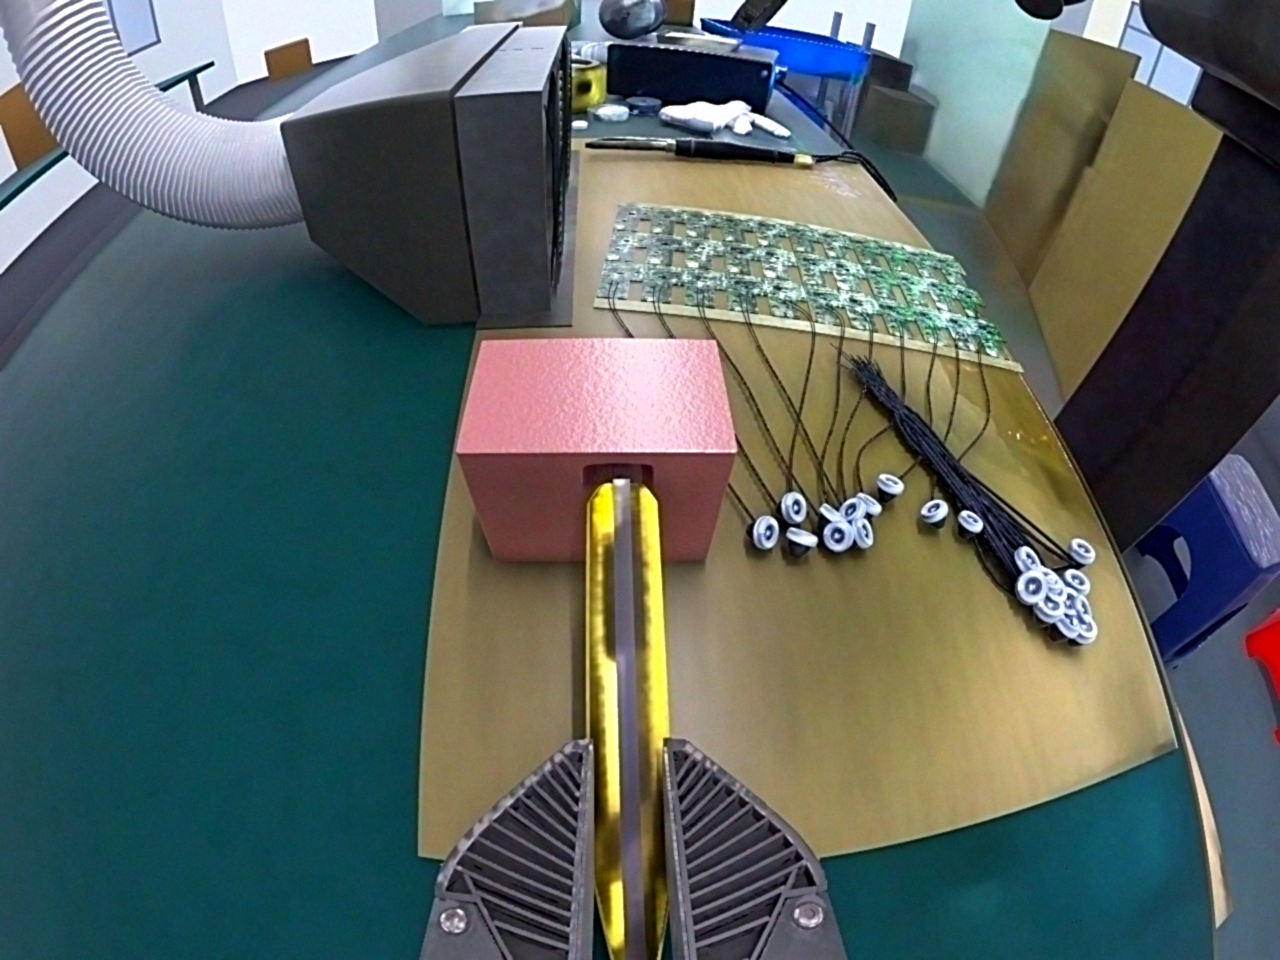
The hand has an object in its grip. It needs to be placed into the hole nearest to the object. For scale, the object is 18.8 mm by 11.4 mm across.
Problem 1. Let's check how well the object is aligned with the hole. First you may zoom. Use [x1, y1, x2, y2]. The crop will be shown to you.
[470, 290, 840, 660]
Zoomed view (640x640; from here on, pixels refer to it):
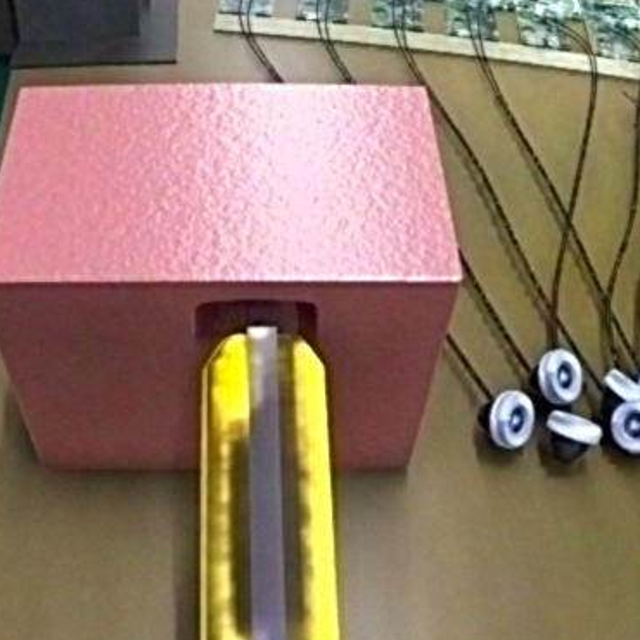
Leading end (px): (262, 347)
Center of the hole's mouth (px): (256, 325)
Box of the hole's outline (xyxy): [191, 299, 321, 350]
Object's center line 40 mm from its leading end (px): (268, 588)
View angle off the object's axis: 59 deg
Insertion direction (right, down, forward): [-0.03, -0.80, 0.59]
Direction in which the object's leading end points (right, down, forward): [-0.03, -0.85, 0.53]
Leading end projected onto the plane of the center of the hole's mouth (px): (262, 307)
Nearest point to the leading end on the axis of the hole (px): (257, 365)
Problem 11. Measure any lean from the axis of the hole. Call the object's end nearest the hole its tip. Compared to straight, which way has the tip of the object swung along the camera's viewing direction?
Toward the camera
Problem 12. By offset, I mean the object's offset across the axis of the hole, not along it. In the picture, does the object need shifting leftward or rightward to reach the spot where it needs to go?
It needs shifting leftward.
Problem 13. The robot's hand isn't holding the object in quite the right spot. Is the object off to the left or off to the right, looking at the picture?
It's off to the right.
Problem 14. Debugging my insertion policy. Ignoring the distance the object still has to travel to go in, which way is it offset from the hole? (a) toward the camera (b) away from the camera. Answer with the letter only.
a
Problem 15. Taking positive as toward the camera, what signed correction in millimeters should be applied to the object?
-5 mm
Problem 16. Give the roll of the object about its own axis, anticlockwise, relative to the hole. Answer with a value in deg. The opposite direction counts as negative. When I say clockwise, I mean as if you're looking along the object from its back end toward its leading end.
+2
